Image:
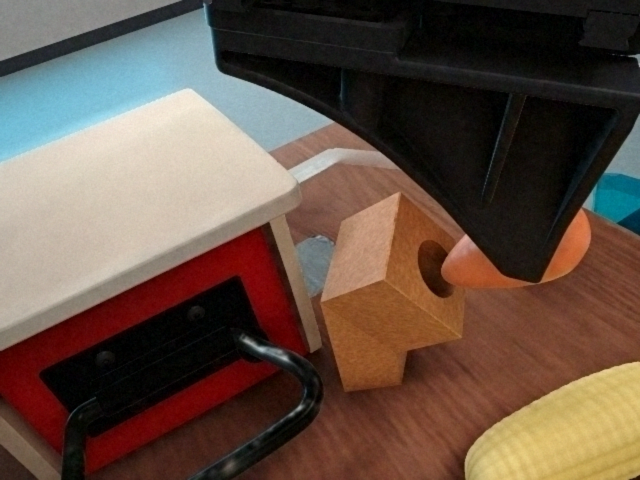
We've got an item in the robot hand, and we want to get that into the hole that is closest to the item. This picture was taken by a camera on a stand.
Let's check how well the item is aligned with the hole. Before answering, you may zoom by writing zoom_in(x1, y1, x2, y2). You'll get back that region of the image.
zoom_in(340, 130, 640, 430)
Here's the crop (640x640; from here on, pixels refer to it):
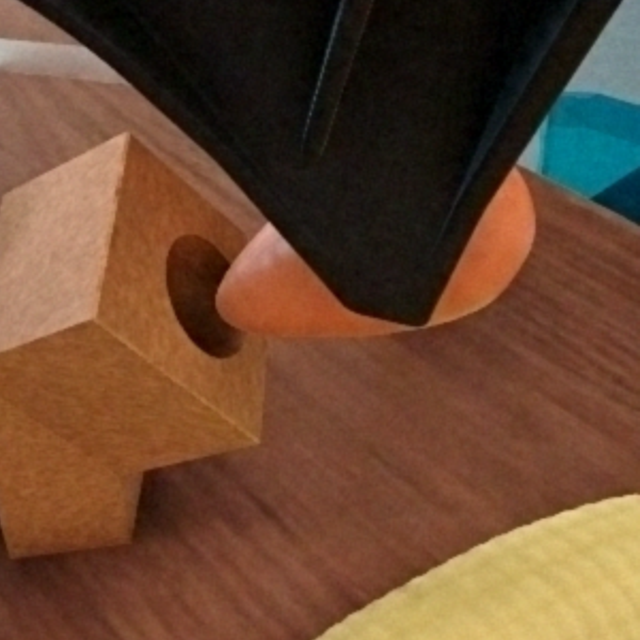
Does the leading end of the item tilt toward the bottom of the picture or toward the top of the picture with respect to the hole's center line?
Down
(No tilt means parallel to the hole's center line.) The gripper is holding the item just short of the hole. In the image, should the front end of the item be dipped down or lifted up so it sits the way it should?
up
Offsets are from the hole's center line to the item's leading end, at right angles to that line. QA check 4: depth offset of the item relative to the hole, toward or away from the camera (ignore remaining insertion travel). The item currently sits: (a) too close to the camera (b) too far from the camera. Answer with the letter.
b
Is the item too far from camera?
Yes
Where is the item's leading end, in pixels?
(222, 310)
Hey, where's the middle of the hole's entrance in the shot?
(207, 295)
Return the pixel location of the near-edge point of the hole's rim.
(172, 307)
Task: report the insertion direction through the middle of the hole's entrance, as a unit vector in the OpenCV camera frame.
[-0.65, 0.32, 0.69]
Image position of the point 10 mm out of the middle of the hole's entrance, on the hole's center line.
(252, 279)
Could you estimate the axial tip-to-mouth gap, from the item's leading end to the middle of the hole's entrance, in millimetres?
0.8
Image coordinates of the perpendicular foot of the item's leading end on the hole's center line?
(211, 294)
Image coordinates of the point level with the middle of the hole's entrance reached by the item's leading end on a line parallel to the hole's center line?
(219, 311)
